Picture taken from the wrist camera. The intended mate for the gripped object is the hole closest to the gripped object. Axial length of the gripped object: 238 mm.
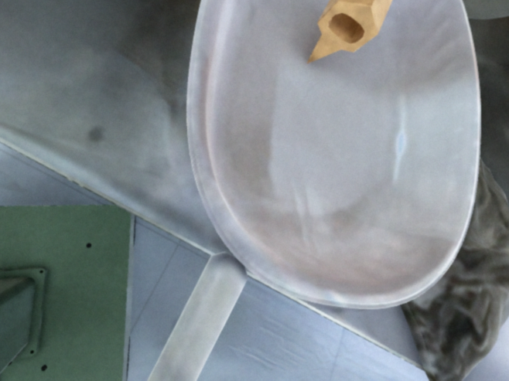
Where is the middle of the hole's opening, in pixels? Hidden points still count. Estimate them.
(346, 28)

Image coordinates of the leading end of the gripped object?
(234, 257)

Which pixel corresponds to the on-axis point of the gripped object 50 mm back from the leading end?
(183, 356)

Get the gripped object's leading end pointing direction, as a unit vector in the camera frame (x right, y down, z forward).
[0.49, -0.82, 0.28]

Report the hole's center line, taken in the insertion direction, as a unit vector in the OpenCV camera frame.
[0.48, -0.82, 0.31]

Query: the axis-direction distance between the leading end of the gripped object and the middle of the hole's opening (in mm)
171.6 mm

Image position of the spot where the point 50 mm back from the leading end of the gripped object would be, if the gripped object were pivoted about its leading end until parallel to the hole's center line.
(184, 359)

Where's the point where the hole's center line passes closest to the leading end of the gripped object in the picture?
(234, 257)

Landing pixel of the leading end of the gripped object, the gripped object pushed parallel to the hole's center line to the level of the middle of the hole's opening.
(341, 37)

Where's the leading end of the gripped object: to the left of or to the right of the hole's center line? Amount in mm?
Left, 0.2 mm

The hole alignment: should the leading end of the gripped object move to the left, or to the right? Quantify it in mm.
Right, 0.2 mm

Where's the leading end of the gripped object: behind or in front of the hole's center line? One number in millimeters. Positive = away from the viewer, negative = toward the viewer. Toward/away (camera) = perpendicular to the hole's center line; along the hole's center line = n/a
+7.8

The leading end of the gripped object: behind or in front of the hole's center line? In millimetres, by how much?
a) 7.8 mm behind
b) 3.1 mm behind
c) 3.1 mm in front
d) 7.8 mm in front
a

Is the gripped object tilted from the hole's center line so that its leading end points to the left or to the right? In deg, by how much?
Right, 1°

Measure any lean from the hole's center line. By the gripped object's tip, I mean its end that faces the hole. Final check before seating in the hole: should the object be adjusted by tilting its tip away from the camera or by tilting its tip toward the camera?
It should be adjusted by tilting its tip 2° away from the camera.
